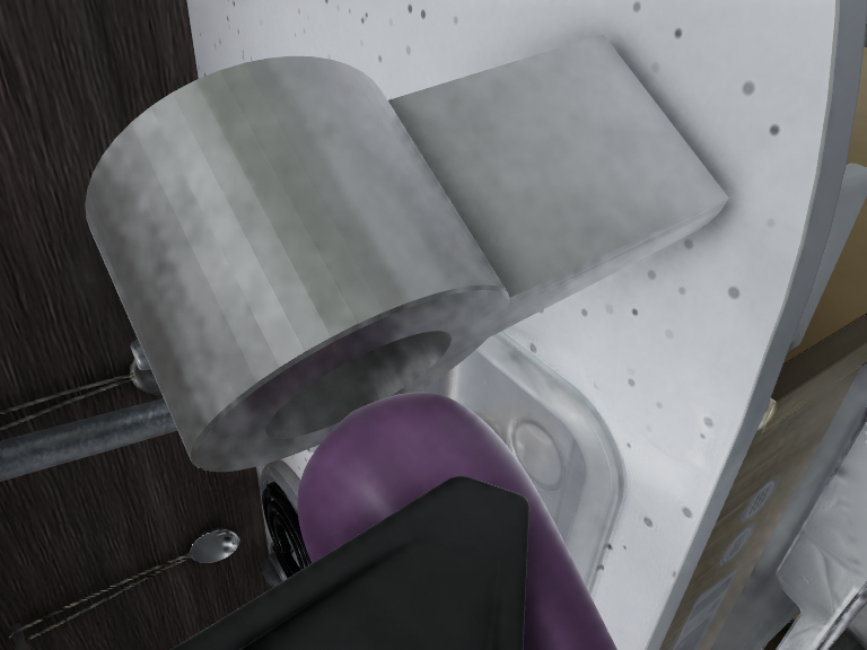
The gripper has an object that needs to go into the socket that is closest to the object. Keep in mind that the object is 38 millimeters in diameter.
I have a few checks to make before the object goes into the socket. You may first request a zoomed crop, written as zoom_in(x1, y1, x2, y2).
zoom_in(10, 90, 540, 620)
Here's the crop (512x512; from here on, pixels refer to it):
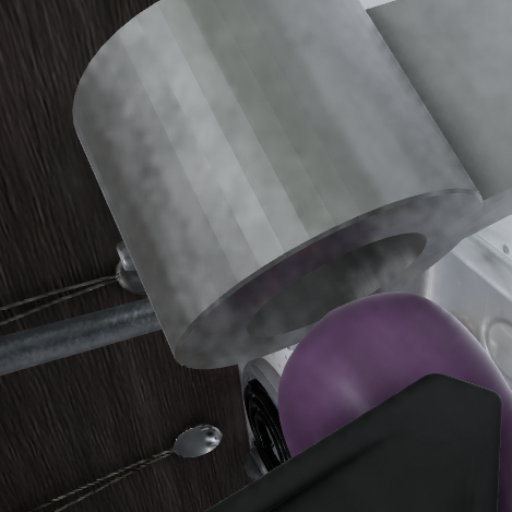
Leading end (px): [331, 310]
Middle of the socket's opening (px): [340, 287]
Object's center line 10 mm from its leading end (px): [360, 356]
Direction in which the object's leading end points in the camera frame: [-0.55, -0.80, 0.23]
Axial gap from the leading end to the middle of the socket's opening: 5 mm
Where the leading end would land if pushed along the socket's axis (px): [318, 284]
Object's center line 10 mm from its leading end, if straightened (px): [356, 358]
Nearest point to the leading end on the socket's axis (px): [352, 310]
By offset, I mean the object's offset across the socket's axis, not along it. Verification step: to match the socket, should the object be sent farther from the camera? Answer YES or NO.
YES
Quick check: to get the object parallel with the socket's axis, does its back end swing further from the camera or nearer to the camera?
Nearer
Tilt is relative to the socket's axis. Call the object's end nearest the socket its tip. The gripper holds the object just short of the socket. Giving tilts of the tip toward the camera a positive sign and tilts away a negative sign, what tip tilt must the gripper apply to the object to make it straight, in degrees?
-2°
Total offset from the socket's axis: 10 mm
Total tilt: 5 degrees
